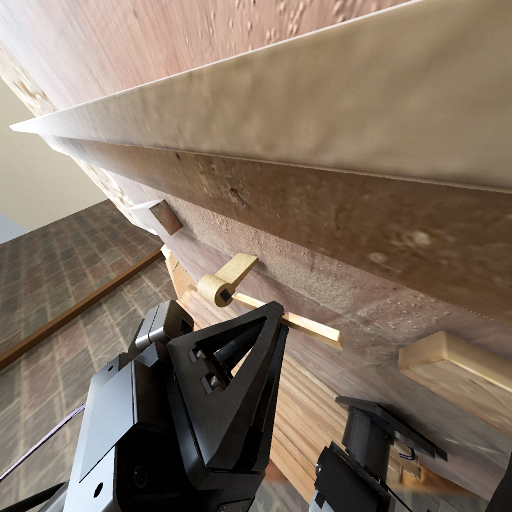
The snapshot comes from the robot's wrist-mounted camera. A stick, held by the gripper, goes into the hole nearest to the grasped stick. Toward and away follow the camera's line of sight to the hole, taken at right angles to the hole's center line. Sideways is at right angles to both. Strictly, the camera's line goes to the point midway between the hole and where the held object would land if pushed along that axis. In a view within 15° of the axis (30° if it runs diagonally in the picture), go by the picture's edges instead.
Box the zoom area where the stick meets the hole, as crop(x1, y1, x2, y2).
crop(180, 240, 280, 340)
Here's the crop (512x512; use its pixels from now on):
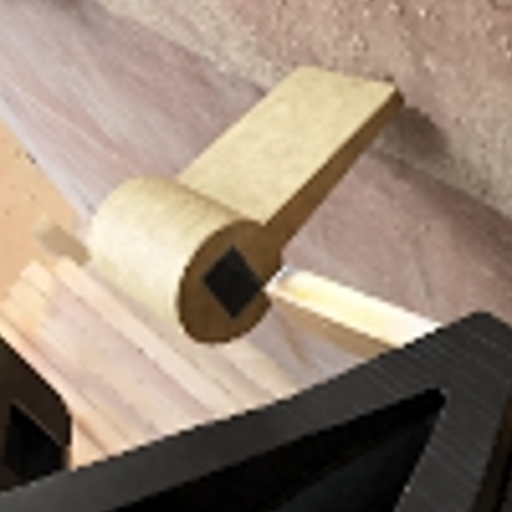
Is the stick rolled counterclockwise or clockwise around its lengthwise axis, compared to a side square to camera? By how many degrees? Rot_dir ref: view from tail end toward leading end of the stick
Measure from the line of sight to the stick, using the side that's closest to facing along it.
Can't tell exactly from this view: probably between 42.0° clockwise and 12.0° clockwise. I'd look again from closer, or from another side.
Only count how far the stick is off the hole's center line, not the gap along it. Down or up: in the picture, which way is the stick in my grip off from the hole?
up
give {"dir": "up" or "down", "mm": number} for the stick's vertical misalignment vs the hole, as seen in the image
{"dir": "up", "mm": 3.3}
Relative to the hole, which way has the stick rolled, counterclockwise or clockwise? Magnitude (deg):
Can't tell exactly from this view: somewhere between 8.0° clockwise and 21.0° counterclockwise. I'd look again from closer, or from another side.
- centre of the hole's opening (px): [233, 282]
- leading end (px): [285, 294]
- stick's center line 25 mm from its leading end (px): [374, 330]
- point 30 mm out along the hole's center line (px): [324, 336]
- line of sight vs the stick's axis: 45.7°
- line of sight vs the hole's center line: 42.6°
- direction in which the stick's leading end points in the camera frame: [-0.75, -0.09, 0.65]
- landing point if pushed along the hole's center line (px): [245, 271]
